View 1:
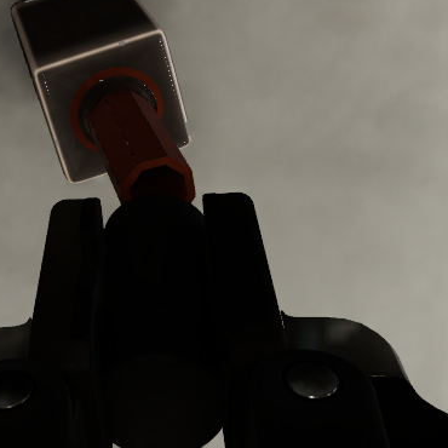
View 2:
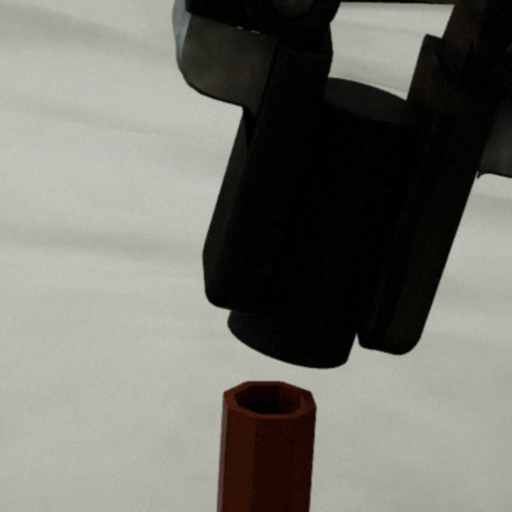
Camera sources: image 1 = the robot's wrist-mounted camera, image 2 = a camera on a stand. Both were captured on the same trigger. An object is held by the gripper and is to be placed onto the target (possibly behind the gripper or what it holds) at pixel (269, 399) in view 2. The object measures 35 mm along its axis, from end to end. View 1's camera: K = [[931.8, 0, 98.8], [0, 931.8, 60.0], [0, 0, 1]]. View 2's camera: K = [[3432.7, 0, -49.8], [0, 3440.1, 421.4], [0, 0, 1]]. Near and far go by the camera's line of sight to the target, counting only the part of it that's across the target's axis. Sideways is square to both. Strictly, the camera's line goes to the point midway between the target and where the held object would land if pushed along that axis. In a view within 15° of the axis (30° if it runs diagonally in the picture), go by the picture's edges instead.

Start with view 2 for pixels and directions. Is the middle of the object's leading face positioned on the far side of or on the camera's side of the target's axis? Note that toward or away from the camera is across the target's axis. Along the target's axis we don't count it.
Far side
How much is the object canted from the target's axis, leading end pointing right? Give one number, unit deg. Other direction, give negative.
-14
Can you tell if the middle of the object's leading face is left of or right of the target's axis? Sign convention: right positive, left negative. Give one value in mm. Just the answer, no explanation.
2
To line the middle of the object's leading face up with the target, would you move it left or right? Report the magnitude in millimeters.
Left, 2 mm
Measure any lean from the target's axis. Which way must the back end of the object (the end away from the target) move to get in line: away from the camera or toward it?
Toward it
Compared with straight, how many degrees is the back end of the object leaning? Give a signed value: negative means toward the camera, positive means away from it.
+4°
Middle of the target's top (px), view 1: (158, 192)
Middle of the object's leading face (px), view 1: (157, 239)
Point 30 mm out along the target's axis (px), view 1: (215, 301)
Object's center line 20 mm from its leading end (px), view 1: (158, 326)
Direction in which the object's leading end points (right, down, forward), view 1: [0.05, -0.41, 0.91]
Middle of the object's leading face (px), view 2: (286, 341)
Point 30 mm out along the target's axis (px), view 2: (282, 189)
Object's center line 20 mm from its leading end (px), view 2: (332, 205)
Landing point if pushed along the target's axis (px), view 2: (284, 386)
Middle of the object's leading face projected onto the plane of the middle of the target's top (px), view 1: (147, 217)
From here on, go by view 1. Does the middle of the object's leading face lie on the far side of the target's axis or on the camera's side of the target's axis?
Far side
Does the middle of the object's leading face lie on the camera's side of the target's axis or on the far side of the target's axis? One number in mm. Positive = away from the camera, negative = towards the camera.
3
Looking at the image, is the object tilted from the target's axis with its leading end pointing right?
Yes
